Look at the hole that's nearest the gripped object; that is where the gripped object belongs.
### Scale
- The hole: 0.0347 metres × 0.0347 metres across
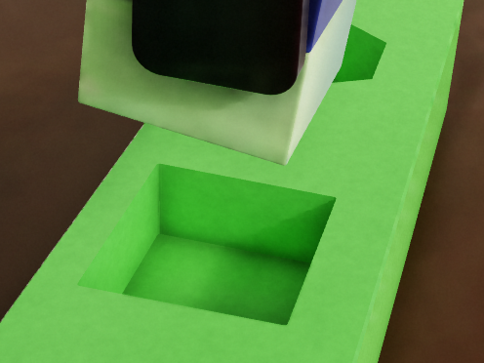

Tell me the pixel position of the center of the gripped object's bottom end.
[220, 83]
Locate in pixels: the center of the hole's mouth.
[216, 237]
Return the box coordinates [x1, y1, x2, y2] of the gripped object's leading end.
[76, 11, 341, 167]
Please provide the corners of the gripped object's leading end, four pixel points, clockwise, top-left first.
[164, 11], [341, 67], [285, 167], [76, 103]
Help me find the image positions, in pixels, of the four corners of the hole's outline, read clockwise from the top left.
[157, 163], [336, 197], [286, 325], [76, 285]
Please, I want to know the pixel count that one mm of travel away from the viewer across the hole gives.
3.7
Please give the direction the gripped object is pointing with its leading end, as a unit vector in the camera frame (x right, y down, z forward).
[-0.27, 0.83, 0.49]
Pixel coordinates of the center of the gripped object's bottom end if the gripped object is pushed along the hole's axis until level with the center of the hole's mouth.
[215, 240]
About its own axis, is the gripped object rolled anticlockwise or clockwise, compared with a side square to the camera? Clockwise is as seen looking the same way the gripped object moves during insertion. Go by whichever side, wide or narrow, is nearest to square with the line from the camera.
Clockwise
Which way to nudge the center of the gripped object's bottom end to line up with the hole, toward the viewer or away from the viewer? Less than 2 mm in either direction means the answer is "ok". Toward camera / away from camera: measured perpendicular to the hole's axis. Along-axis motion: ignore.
ok
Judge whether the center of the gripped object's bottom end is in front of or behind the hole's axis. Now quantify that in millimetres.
In front, 0.7 mm
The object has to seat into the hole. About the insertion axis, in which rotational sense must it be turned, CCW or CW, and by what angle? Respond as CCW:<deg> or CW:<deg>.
CCW:1.9
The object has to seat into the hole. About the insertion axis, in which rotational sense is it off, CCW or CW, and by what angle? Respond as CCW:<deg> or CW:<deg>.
CW:1.9
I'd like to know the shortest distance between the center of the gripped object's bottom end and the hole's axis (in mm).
0.7 mm
